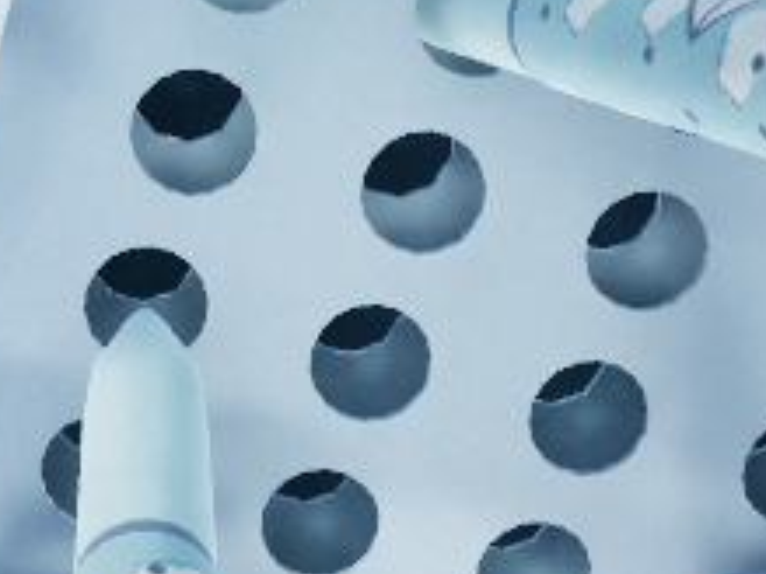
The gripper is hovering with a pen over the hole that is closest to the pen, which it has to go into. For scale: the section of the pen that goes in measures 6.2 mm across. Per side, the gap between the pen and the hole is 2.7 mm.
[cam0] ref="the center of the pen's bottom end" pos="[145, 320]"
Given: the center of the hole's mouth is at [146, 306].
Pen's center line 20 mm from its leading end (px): [145, 411]
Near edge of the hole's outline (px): [146, 245]
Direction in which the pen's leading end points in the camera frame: [-0.03, -0.47, 0.88]
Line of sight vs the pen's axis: 22°
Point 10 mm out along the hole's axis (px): [146, 338]
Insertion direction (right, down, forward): [-0.03, -0.38, 0.92]
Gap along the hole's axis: 11.1 mm
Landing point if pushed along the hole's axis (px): [145, 286]
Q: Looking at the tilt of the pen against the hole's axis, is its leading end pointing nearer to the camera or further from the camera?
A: Nearer
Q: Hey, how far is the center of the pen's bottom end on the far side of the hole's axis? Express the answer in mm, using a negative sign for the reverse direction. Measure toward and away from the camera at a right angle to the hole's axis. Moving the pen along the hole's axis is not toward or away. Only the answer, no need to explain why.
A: -2.0
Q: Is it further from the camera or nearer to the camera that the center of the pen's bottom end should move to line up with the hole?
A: Further
